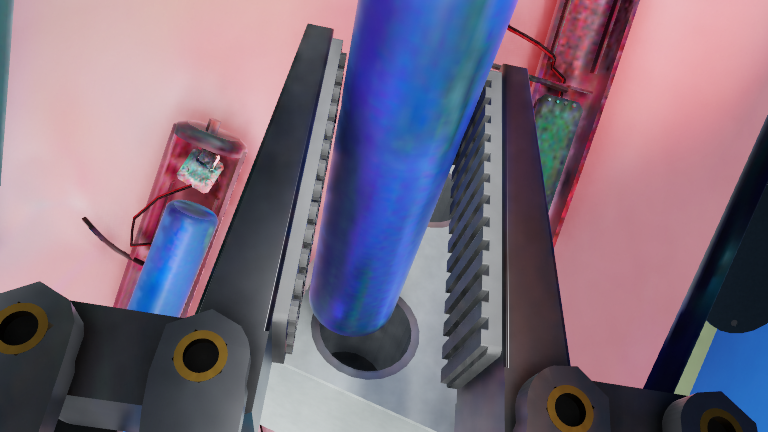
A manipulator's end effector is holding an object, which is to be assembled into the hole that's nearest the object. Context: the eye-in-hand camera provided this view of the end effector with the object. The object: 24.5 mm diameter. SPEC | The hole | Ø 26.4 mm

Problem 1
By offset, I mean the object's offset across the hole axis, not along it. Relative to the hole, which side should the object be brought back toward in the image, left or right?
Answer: Right

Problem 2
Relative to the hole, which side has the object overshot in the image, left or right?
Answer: Left

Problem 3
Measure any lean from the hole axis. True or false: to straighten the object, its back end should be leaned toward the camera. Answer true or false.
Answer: false

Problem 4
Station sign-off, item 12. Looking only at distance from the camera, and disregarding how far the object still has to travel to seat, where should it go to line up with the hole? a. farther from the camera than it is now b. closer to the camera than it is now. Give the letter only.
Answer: b
